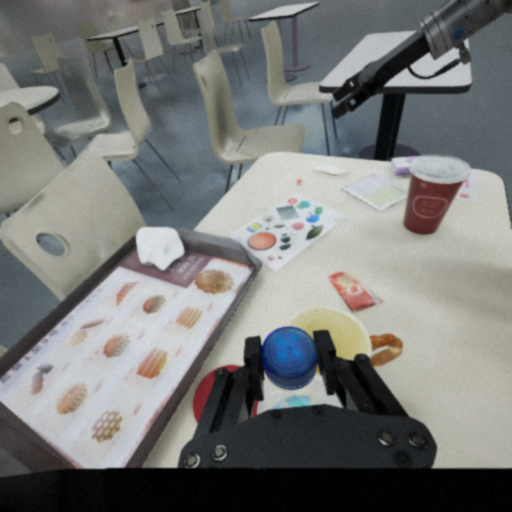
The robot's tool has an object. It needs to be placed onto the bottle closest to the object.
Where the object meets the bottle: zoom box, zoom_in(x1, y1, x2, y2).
zoom_in(220, 300, 360, 440)
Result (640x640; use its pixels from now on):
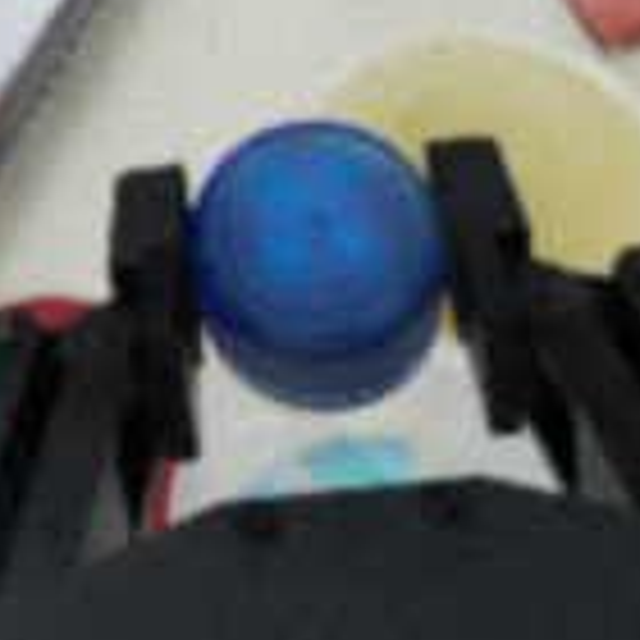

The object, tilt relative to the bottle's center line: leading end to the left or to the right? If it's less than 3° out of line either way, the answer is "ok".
ok

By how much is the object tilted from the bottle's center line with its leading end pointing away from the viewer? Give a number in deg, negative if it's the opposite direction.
1
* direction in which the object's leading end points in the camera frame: [0.12, 0.71, 0.70]
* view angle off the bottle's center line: 22°
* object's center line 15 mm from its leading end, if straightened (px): (315, 232)

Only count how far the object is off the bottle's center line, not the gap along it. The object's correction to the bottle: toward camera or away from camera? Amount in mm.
Toward camera, 6.6 mm.

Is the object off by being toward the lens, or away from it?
Away from the lens, 6.6 mm.
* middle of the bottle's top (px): (368, 415)
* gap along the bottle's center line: 23.2 mm
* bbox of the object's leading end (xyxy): [199, 180, 443, 414]
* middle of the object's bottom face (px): (320, 290)
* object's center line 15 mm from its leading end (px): (315, 234)
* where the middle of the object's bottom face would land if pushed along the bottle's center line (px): (326, 367)
